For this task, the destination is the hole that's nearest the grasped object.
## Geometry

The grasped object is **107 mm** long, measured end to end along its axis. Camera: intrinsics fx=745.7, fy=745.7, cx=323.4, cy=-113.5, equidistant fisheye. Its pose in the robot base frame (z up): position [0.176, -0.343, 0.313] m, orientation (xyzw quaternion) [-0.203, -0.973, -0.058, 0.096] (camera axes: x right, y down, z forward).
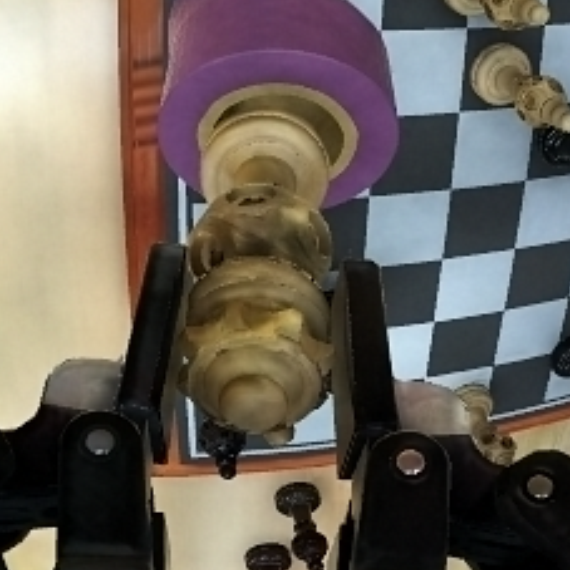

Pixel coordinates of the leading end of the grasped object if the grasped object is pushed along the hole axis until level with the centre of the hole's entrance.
(266,121)

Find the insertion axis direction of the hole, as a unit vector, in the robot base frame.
[-0.30, -0.29, -0.91]

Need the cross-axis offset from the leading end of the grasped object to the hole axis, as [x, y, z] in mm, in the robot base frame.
[0.0, 9.4, -3.0]

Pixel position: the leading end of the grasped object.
(265,167)

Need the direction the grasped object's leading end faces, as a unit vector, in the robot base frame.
[-0.09, 0.13, -0.99]

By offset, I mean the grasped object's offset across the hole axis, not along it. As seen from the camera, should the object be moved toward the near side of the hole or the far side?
far

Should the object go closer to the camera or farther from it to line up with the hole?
Farther

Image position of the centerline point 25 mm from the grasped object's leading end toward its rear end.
(265,202)

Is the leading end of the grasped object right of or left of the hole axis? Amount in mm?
3.6 mm left

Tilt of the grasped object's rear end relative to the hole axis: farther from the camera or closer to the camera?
Closer

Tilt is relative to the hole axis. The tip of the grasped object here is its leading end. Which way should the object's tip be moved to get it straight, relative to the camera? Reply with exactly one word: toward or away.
toward

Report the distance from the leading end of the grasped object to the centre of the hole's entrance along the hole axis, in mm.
18.6

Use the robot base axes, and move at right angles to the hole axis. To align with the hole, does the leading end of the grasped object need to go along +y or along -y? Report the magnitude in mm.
9.4 mm +y

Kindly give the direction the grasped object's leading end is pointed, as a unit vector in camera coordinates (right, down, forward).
[-0.08, 0.01, 1.00]

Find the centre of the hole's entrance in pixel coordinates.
(277,142)

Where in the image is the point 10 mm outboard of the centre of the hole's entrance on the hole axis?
(277,166)

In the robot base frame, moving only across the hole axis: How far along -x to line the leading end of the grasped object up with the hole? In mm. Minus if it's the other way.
0.0

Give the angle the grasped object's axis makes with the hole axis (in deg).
28
